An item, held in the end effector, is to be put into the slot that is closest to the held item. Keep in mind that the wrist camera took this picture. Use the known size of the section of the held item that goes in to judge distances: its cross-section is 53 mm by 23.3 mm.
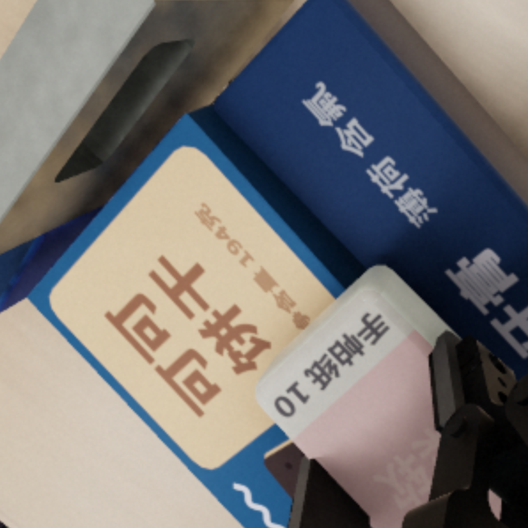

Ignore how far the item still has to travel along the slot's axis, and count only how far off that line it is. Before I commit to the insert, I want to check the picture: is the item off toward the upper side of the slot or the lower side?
It's off toward the lower side in the picture.
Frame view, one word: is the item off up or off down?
down
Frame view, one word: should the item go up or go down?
up
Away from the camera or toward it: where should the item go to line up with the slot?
Toward it
